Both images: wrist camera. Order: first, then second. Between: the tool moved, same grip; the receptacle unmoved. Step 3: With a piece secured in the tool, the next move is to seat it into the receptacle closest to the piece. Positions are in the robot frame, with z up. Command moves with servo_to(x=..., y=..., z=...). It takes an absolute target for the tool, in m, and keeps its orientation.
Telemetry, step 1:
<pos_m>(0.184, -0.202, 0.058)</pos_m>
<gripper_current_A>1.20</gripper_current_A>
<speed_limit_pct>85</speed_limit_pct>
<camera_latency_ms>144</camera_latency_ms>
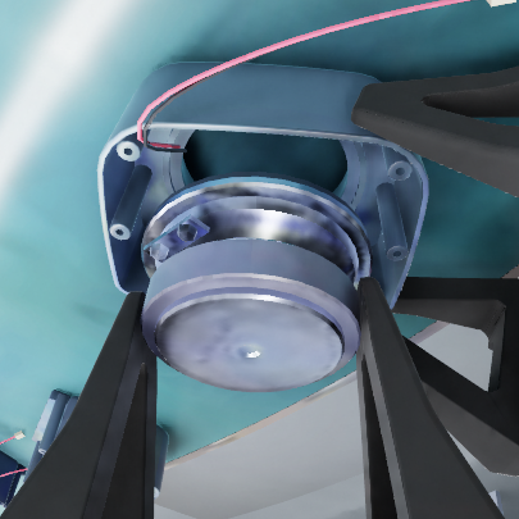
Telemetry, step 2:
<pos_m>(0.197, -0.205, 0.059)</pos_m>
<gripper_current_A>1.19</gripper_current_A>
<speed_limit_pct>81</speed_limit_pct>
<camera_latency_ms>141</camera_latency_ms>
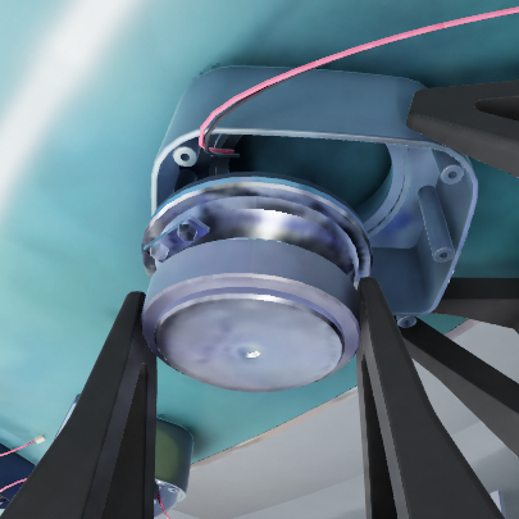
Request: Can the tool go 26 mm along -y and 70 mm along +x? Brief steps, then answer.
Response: Now at (0.197, -0.205, 0.059)
Move by (0.070, -0.026, 0.000)
x: 0.197 + 0.070 = 0.267
y: -0.205 - 0.026 = -0.231
z: 0.059 + 0.000 = 0.059
Final answer: servo_to(x=0.267, y=-0.231, z=0.059)
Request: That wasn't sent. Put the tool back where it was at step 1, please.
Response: servo_to(x=0.184, y=-0.202, z=0.058)
